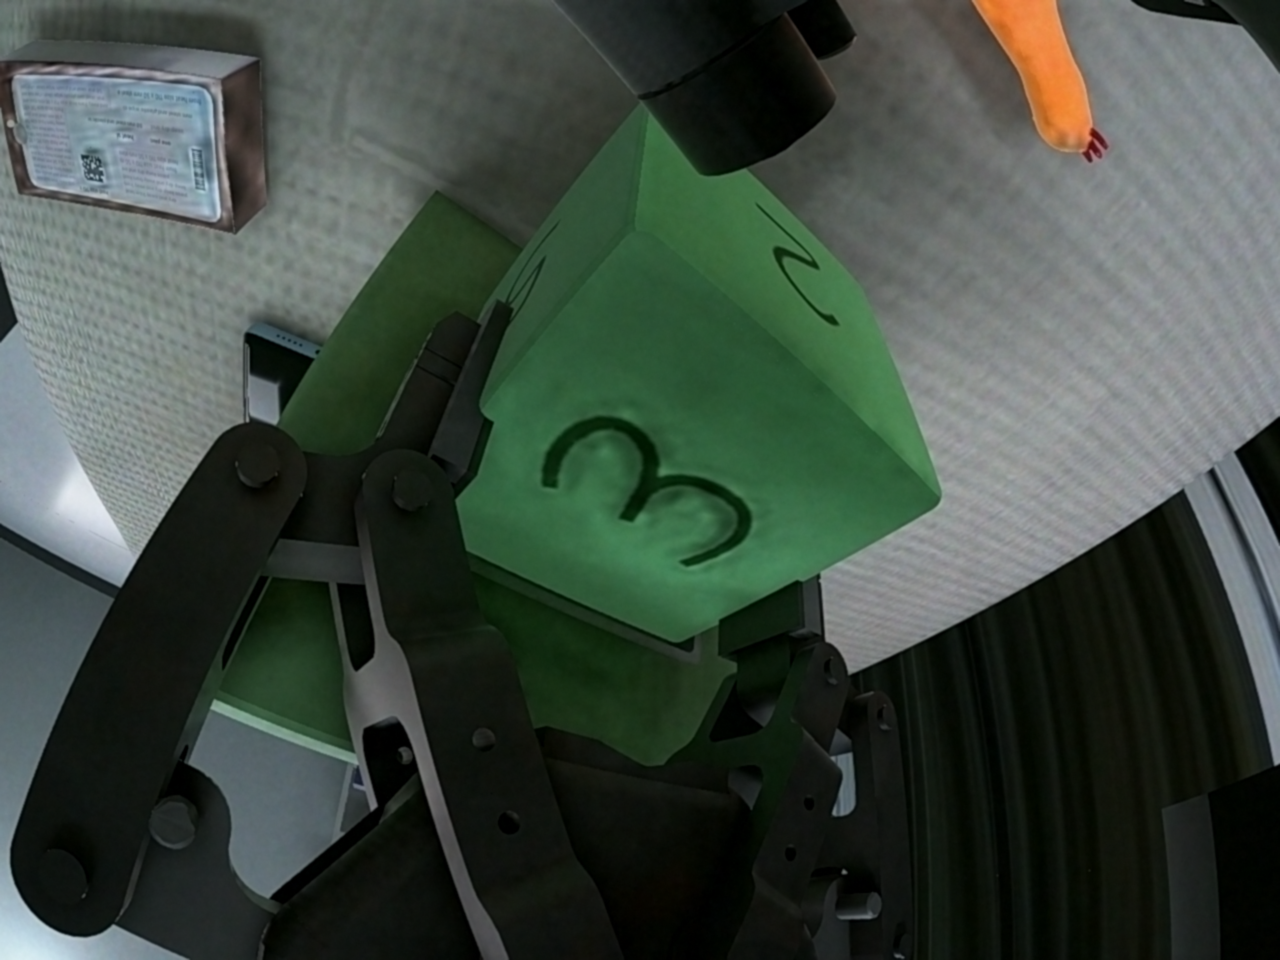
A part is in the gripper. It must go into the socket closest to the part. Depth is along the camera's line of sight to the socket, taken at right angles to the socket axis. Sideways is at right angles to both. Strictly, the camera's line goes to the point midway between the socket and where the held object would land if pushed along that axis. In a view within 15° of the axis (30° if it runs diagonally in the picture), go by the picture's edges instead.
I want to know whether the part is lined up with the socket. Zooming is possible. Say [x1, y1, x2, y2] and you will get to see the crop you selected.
[70, 100, 840, 870]
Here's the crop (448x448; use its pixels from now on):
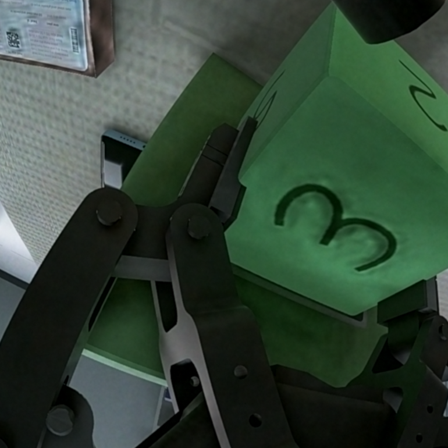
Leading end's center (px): (291, 214)
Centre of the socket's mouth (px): (307, 222)
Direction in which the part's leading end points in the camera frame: [-0.66, 0.46, 0.60]
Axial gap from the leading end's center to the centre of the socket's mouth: 2.8 mm
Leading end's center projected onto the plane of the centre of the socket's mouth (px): (287, 217)
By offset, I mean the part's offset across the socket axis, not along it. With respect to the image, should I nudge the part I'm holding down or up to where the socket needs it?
down
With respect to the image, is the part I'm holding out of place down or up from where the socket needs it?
up
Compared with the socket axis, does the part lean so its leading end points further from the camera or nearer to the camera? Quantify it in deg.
Nearer, 1 degree
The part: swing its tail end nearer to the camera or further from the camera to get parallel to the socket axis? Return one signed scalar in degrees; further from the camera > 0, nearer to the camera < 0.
-1
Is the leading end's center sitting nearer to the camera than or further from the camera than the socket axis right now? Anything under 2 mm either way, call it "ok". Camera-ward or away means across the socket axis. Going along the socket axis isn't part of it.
Nearer
